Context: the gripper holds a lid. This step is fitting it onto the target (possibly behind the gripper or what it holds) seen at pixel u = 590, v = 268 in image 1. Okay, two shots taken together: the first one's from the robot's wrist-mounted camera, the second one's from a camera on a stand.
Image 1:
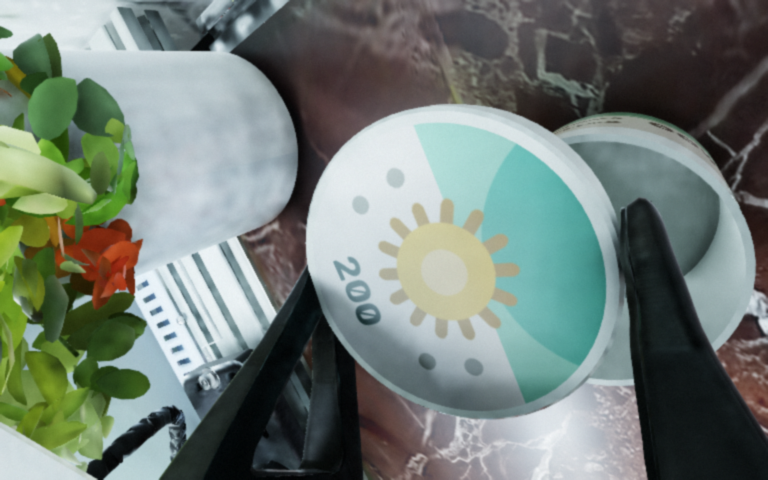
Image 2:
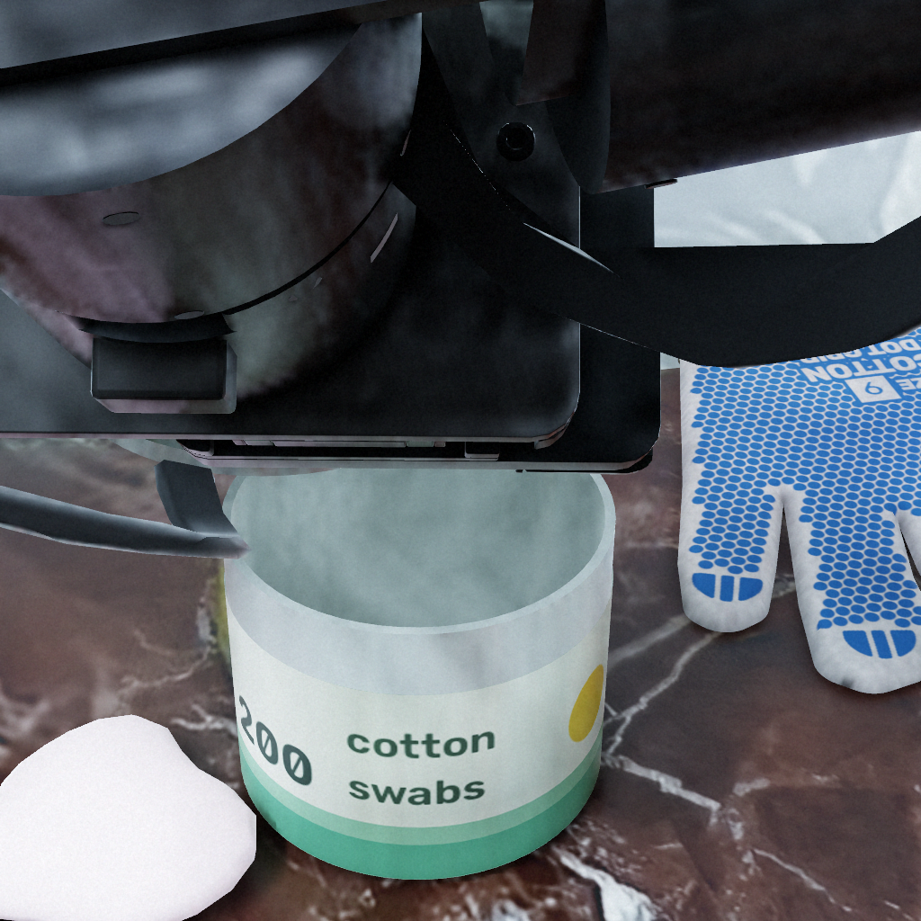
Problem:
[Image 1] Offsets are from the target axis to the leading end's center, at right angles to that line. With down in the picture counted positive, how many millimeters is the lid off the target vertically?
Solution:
-6.2 mm
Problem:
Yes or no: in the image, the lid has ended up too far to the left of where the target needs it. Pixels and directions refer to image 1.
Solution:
Yes
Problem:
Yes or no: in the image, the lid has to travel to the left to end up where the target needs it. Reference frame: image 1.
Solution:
No
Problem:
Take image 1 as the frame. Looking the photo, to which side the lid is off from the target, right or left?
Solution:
Left
